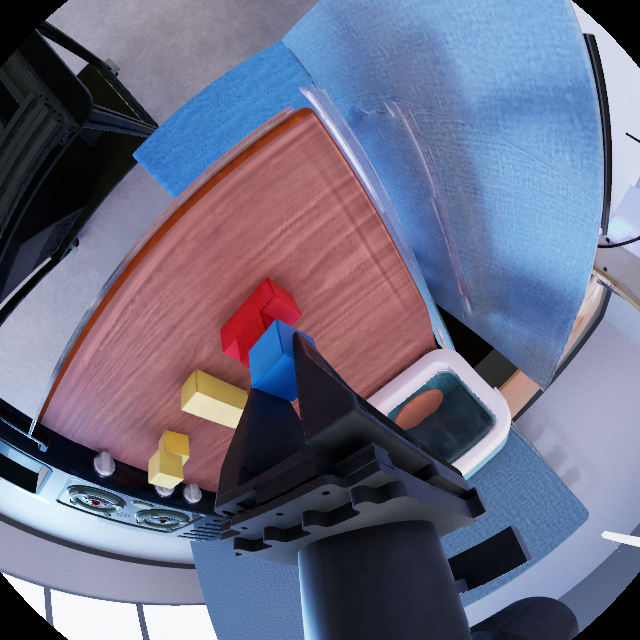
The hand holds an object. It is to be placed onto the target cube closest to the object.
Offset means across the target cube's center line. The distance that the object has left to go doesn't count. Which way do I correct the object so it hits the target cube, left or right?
left
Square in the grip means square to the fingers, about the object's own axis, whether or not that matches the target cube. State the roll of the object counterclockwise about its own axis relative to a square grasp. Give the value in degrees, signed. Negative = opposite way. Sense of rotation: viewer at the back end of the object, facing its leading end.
6
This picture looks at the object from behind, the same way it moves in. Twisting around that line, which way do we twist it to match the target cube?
Clockwise.
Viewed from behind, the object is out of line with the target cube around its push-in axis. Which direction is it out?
Counterclockwise
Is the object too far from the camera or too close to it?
Too close to the camera, by 14.5 mm.
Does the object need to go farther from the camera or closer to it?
Farther from the camera, by 14.5 mm.
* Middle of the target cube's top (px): (271, 358)
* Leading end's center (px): (280, 344)
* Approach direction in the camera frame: [-0.34, -0.54, 0.77]
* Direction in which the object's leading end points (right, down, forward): [-0.25, -0.58, 0.77]
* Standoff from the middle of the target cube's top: 6.6 mm
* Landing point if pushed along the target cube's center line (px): (278, 338)
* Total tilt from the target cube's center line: 5 degrees
